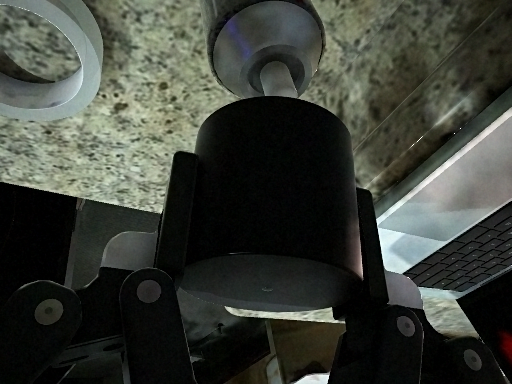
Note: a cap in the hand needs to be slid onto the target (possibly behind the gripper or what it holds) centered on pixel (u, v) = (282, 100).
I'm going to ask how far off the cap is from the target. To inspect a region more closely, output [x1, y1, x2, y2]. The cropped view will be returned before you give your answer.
[160, 50, 380, 270]
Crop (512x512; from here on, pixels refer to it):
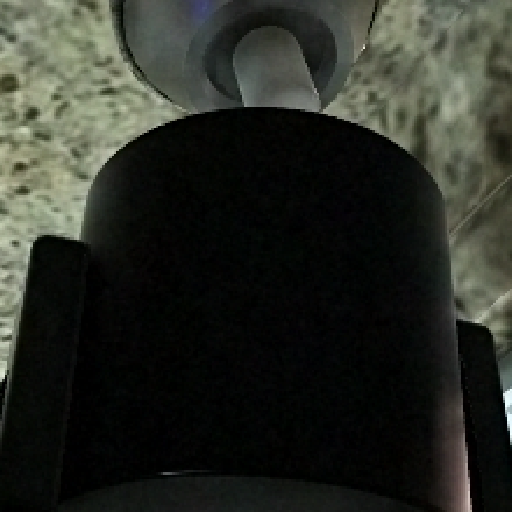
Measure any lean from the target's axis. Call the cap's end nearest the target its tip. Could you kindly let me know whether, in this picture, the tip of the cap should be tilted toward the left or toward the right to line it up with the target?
The tip should be tilted toward the left.
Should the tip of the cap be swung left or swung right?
It should be swung left.
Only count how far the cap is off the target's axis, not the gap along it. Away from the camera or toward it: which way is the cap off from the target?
toward
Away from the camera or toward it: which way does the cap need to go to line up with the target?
away
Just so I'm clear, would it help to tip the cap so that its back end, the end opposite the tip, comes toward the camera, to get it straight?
Yes
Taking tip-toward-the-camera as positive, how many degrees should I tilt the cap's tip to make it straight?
-4 degrees
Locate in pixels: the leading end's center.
[264, 234]
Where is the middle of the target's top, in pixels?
[285, 117]
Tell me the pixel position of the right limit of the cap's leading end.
[447, 216]
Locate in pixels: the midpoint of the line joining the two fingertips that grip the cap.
[253, 305]
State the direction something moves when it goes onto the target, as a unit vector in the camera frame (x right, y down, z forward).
[-0.16, -0.77, 0.62]
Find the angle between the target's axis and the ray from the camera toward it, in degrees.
40°
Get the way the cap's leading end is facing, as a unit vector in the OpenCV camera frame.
[0.06, -0.86, 0.51]
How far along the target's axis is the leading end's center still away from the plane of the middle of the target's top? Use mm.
27 mm
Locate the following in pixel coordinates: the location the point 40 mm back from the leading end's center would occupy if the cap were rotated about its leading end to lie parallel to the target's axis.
[329, 476]
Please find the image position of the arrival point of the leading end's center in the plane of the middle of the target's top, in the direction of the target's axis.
[232, 116]
